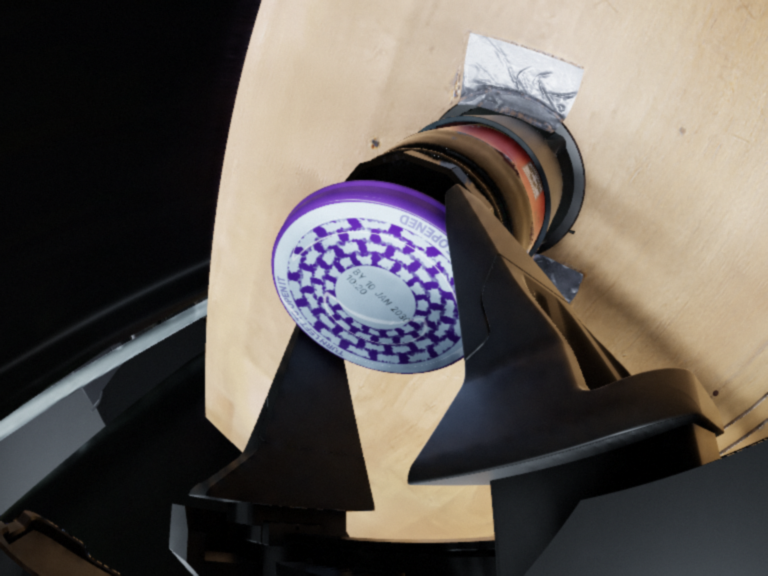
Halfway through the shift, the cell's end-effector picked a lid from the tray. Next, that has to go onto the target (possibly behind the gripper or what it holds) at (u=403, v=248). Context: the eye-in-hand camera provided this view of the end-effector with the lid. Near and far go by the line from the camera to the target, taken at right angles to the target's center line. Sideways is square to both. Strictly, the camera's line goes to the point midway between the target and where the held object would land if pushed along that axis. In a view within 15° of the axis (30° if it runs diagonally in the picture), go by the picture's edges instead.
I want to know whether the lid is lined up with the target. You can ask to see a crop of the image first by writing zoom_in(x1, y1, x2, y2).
zoom_in(190, 140, 540, 490)
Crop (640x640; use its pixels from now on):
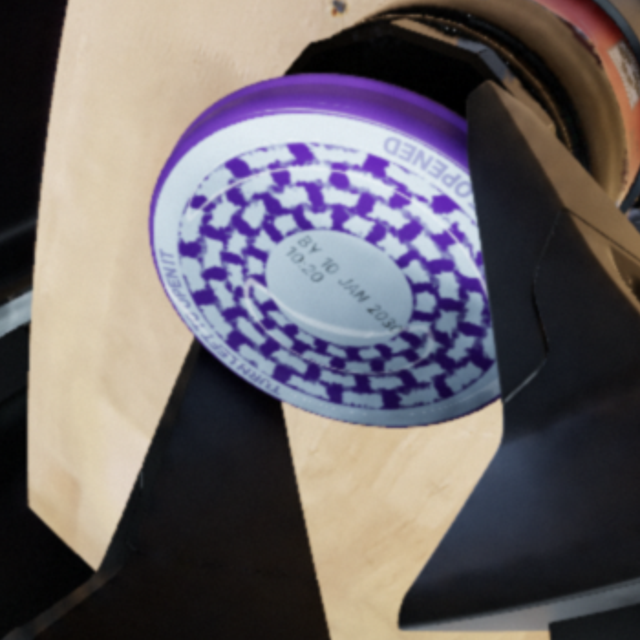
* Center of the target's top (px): [390, 197]
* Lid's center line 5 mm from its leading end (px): [340, 284]
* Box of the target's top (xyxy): [253, 24, 560, 347]
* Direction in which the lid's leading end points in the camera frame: [0.28, -0.63, 0.73]
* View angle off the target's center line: 33°
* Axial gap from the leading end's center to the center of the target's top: 0.015 m
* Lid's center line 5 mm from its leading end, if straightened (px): [333, 277]
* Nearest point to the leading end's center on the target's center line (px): [349, 227]
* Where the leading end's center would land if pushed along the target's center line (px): [389, 231]
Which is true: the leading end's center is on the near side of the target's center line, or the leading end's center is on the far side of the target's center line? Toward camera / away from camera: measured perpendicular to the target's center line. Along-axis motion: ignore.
Far side
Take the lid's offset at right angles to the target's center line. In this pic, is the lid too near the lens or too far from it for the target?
Too far
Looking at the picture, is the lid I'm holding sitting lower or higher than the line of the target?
lower
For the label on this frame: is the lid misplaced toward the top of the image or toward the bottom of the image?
Bottom
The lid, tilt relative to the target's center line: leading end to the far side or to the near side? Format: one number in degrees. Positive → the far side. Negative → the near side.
0
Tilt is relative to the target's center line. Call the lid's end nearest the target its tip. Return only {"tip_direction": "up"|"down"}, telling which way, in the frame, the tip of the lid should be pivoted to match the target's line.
{"tip_direction": "down"}
